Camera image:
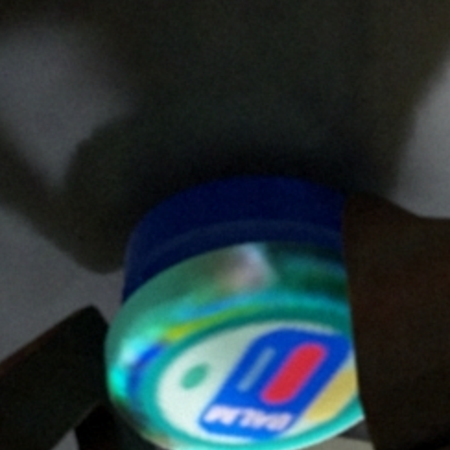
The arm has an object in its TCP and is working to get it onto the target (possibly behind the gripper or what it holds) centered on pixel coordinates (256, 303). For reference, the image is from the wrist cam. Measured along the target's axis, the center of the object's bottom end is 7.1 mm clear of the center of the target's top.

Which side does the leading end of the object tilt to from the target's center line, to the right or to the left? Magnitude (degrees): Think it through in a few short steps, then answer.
Leading end at (254,343)
10 mm back along its center line: (267,409)
If it were straight, that would be at (257,414)
The difference has a component of 10.1 px to the right
At about 8.61 px/mm, that's 10.1 / 8.61 = 1.2 mm
Its rear end leans asin(1.2 / 10) = 7° that way, so its leading end points to the left
=> Left, 7°

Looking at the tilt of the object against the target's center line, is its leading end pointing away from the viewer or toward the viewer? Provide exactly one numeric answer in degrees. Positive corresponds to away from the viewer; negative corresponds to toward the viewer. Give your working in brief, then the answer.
Leading end at (254,343)
10 mm back along its center line: (267,409)
If it were straight, that would be at (257,414)
The difference has a component of 3.7 px toward the viewer
At about 3.9 px/mm, that's 3.7 / 3.9 = 0.9 mm
Its rear end leans asin(0.9 / 10) = 5° that way, so its leading end points away from the viewer
=> 5

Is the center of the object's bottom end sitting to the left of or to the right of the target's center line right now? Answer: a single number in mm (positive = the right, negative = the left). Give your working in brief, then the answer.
Leading end at (254,343), target at (256,303)
Gap along the axis ≈ 7.1 mm
Pushed straight on, it lands at (251,297)
Its miss has a component of 4.1 px to the left
Scale that way ≈ 7.82 px/mm
Offset = 4.1 / 7.82 = 0.5 mm
=> -0.5

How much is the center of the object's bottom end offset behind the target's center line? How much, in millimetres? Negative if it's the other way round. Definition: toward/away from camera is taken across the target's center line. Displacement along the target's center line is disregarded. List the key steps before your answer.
Leading end at (254,343), target at (256,303)
Gap along the axis ≈ 7.1 mm
Pushed straight on, it lands at (251,297)
Its miss has a component of 6.9 px toward the viewer
Scale that way ≈ 4.36 px/mm
Offset = 6.9 / 4.36 = 1.6 mm
=> -1.6
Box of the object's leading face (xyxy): [105, 242, 397, 423]
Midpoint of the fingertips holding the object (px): (240,293)
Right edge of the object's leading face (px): (397,320)
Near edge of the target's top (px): (252,218)
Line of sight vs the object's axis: 53°
